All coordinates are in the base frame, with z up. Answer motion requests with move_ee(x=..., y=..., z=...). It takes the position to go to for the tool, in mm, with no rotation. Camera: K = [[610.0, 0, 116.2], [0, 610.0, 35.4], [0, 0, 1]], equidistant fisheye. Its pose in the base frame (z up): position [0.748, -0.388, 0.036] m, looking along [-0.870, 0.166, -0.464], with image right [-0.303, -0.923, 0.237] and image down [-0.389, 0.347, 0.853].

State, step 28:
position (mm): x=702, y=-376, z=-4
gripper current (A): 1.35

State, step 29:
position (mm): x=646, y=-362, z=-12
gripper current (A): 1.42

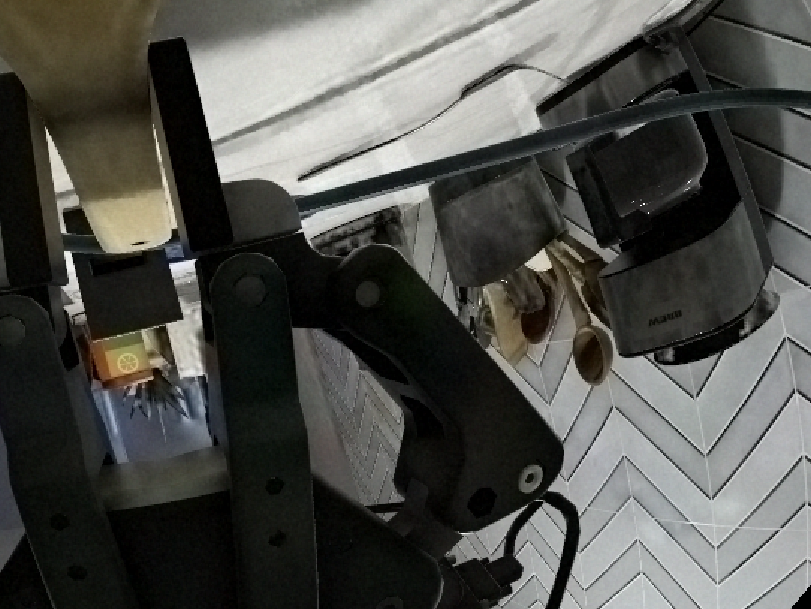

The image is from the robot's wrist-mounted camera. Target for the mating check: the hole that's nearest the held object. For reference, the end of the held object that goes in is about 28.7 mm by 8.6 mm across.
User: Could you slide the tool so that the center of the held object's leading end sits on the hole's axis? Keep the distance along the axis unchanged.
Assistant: move_ee(x=649, y=-353, z=-11)
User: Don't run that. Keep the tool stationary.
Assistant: move_ee(x=646, y=-362, z=-12)
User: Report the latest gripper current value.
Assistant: 1.42 A
